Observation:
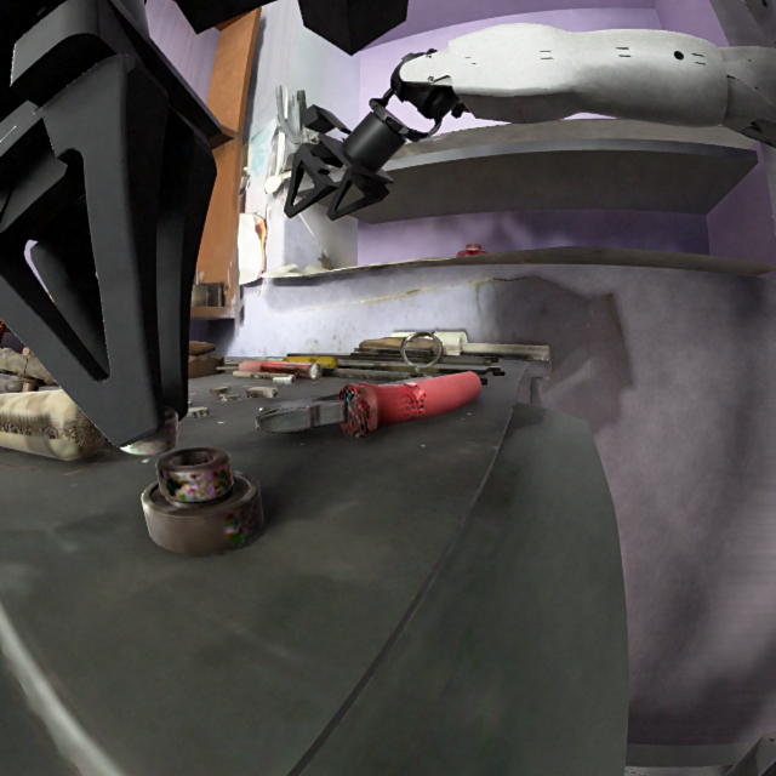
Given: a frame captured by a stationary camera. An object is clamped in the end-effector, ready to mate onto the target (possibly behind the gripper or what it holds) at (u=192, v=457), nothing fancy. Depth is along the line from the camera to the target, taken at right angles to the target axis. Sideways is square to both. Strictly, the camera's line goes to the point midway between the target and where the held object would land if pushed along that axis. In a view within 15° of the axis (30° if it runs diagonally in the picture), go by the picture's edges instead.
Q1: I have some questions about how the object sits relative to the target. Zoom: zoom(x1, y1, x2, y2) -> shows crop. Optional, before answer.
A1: zoom(10, 330, 270, 590)
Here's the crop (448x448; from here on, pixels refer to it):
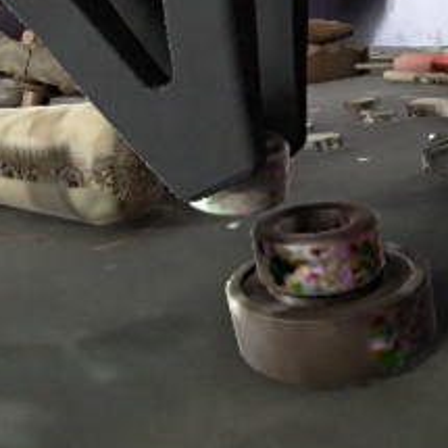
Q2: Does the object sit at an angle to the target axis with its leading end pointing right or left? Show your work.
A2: Leading end at (236, 199)
10 mm back along its center line: (235, 132)
If it were straight, that would be at (227, 131)
The difference has a component of 8.0 px right
At about 6.62 px/mm, that's 8.0 / 6.62 = 1.2 mm
Its tail end leans asin(1.2 / 10) = 7° that way, so its leading end points left
Answer: left
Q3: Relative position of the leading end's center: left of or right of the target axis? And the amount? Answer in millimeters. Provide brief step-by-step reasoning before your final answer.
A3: Leading end at (236, 199), target at (314, 219)
Gap along the axis ≈ 2.5 mm
Pushed straight on, it lands at (239, 215)
Its miss has a component of 74.0 px left
Scale that way ≈ 6.64 px/mm
Offset = 74.0 / 6.64 = 11.1 mm
Answer: left, 11.1 mm
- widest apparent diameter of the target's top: 130 px
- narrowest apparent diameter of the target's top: 41 px
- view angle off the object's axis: 71°
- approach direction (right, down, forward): [0.00, 0.99, 0.16]
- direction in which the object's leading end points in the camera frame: [-0.14, 0.98, 0.15]
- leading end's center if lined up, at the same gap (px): (312, 202)
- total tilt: 8°
